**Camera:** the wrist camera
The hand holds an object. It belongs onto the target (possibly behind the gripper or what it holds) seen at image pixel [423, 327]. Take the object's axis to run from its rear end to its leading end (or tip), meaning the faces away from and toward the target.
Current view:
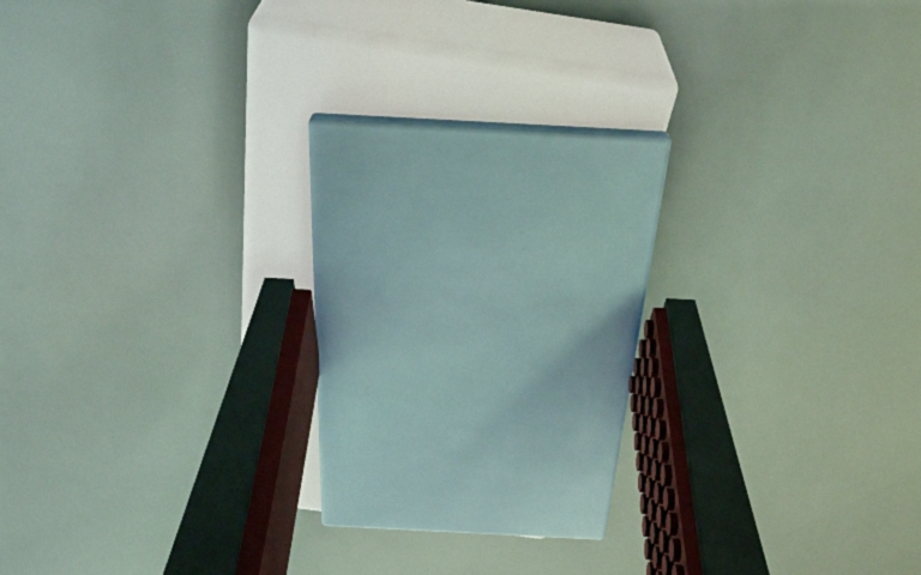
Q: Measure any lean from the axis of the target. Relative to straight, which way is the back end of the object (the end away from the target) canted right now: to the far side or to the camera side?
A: Camera side

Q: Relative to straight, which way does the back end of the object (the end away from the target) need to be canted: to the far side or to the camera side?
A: Far side

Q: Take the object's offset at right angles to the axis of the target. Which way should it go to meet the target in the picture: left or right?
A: Left

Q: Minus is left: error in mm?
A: 9.4 mm

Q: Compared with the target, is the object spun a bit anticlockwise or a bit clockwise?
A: anticlockwise

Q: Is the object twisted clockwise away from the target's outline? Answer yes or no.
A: No

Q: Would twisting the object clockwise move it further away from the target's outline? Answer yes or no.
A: No
